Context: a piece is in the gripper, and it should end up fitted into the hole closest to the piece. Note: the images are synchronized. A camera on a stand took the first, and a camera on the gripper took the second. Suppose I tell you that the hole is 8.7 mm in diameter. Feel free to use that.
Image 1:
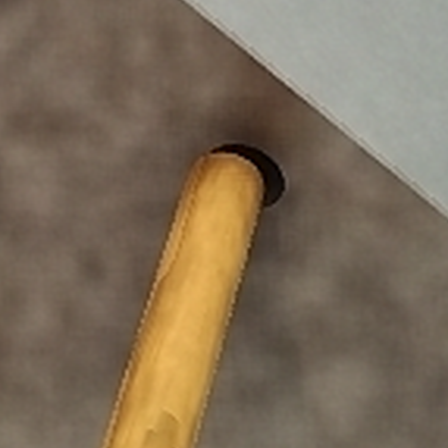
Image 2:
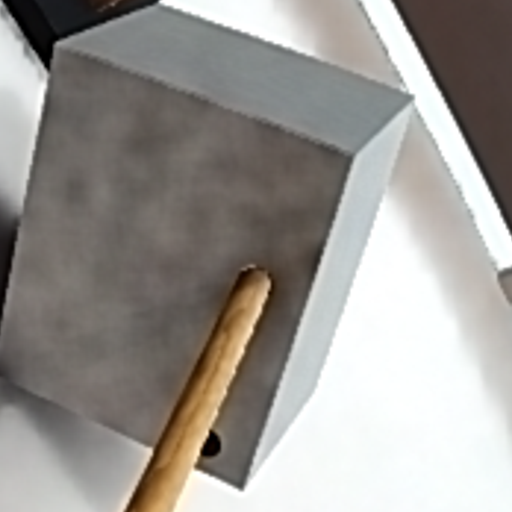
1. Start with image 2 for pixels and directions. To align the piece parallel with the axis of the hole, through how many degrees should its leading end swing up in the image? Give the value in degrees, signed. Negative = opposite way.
-4
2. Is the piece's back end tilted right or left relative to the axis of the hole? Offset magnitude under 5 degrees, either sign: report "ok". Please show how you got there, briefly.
Leading end at (255, 280)
50 mm back along its center line: (206, 386)
If it were straight, that would be at (171, 365)
The difference has a component of 35.6 px right
At about 4.62 px/mm, that's 35.6 / 4.62 = 7.7 mm
Its back end leans asin(7.7 / 50) = 9° that way, so its leading end points left
Final answer: right
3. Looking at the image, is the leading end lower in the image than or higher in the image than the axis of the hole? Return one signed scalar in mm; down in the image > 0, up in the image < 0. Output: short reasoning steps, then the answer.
Leading end at (255, 280), hole at (255, 283)
Gap along the axis ≈ 1.7 mm
Pushed straight in, it lands at (257, 277)
Its miss has a component of 6.1 px up in the image
Scale that way ≈ 3.82 px/mm
Offset = 6.1 / 3.82 = 1.6 mm
Final answer: -1.6
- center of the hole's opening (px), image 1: (244, 176)
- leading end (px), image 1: (228, 177)
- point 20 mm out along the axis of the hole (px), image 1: (185, 305)
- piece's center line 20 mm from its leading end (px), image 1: (193, 294)
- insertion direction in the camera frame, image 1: [0.34, -0.64, 0.69]
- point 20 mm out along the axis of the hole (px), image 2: (225, 314)
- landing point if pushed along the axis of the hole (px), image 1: (233, 166)
